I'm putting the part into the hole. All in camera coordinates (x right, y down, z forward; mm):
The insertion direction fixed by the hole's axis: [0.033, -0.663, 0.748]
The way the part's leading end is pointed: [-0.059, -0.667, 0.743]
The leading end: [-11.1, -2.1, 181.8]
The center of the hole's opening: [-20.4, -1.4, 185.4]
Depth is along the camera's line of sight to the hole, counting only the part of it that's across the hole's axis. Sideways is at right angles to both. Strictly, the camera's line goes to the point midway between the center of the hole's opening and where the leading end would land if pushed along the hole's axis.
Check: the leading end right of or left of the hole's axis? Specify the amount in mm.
Right, 8.7 mm
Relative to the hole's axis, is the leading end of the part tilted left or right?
Left
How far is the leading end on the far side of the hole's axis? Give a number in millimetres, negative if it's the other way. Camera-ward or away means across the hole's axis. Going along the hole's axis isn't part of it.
-4.3
